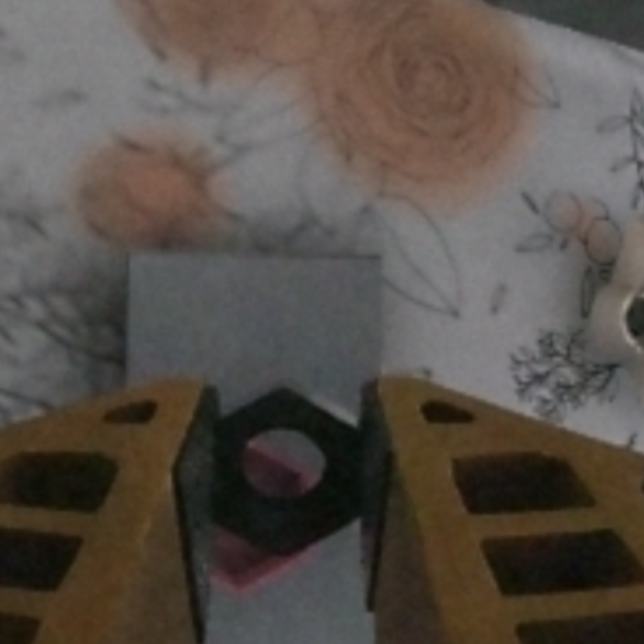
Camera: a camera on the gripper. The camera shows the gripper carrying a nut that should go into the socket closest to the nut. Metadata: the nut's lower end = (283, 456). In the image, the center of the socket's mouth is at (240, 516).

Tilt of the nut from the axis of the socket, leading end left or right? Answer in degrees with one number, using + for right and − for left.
11.9
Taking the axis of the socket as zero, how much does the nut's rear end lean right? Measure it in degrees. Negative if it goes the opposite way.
-11.9
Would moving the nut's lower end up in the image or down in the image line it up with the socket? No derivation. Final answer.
down
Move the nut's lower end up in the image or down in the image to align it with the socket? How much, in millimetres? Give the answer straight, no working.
down, 15 mm
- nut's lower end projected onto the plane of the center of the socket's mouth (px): (244, 423)
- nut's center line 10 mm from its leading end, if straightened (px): (300, 470)
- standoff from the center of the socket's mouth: 33 mm
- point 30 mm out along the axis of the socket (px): (272, 569)
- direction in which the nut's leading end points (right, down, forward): [0.00, 0.17, 0.98]
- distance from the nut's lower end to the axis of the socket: 15 mm
